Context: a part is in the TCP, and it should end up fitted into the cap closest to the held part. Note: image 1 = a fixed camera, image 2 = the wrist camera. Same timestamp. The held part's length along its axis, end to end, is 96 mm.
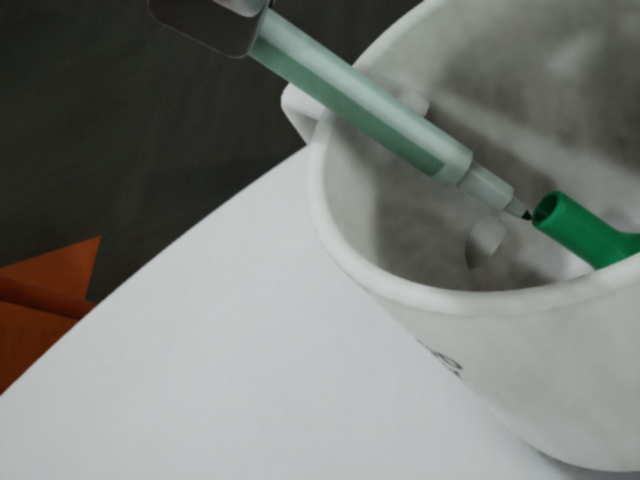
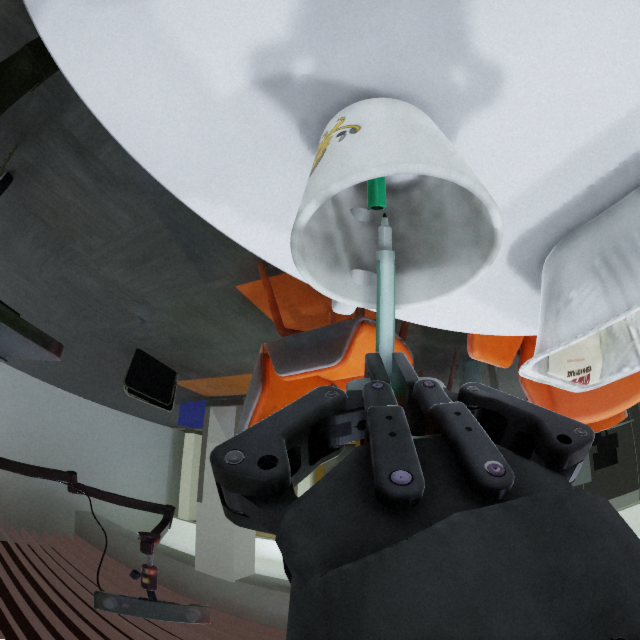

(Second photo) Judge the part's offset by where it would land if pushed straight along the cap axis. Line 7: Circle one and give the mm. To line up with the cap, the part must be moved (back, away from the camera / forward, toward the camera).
Forward, toward the camera, 2 mm

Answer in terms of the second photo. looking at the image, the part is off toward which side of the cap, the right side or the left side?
the right side

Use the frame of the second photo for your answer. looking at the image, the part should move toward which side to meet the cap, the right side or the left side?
the left side
